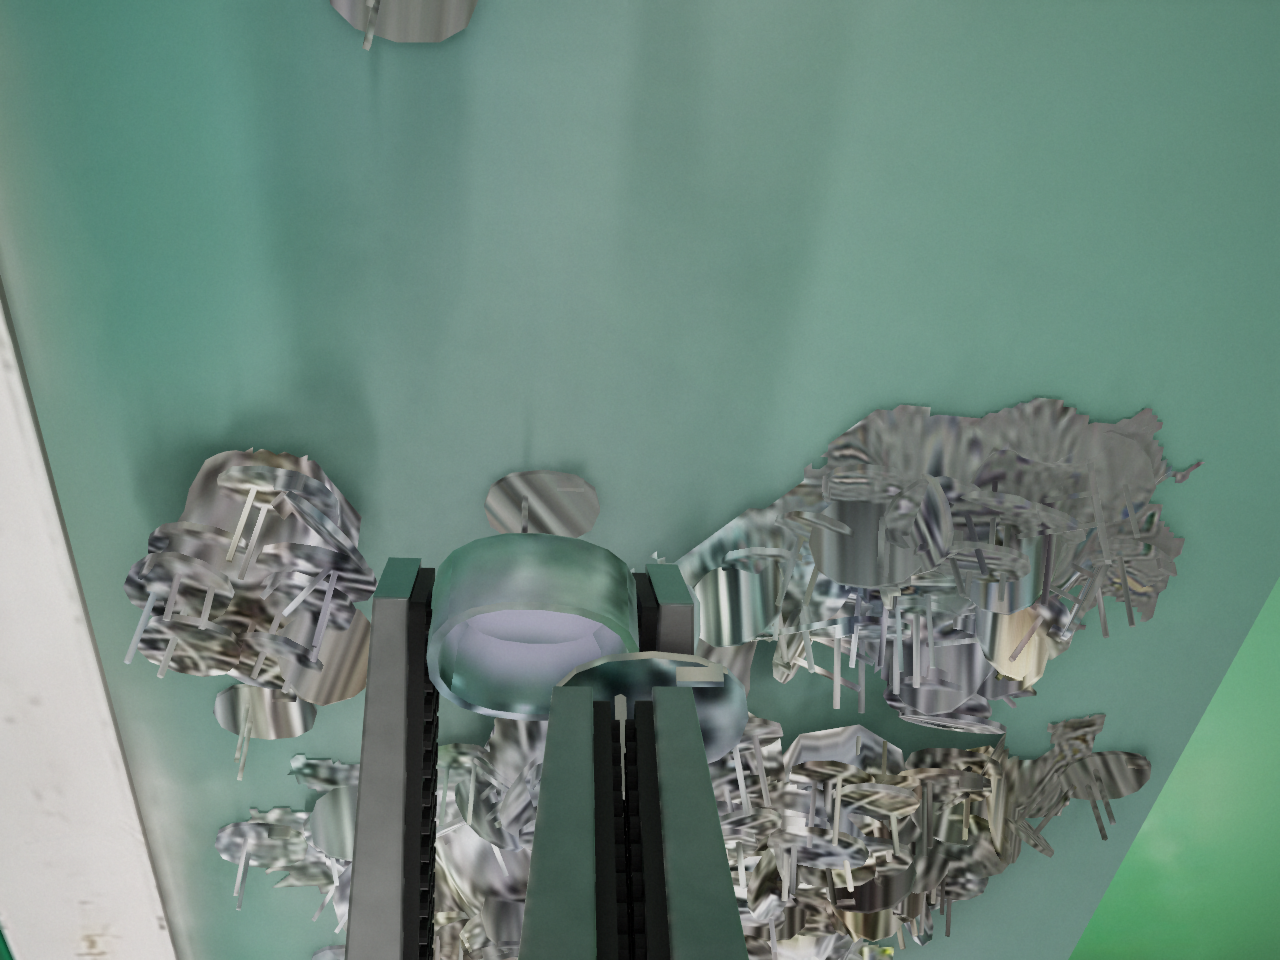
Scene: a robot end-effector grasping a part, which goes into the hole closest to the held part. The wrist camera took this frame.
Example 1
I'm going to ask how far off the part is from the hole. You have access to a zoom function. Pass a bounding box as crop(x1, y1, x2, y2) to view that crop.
crop(310, 240, 920, 850)
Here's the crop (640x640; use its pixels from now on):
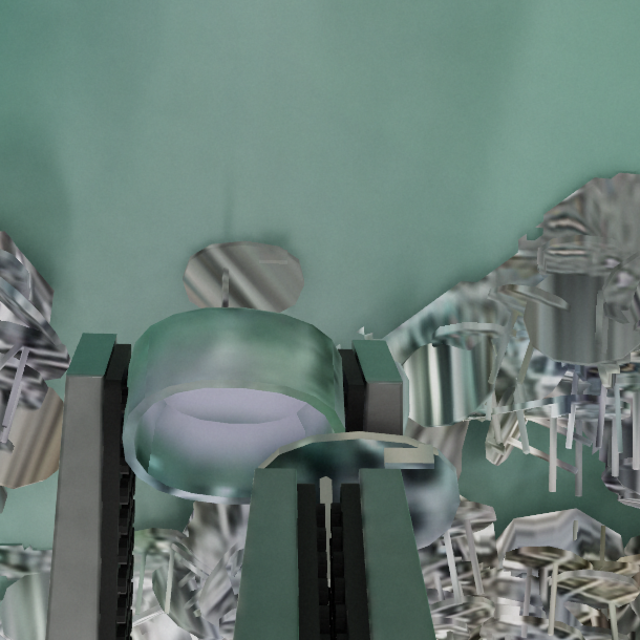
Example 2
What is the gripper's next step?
Swing the part's tail end 5° to the far side, pivoting on its leading end. Move the part 14.3 mm left and 2.5 mm to the far side. Then guide it straight in.
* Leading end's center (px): (355, 493)
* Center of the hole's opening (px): (234, 444)
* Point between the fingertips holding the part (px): (325, 564)
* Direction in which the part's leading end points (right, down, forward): [-0.03, -0.61, 0.79]
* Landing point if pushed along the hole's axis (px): (351, 428)
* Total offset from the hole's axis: 14.5 mm
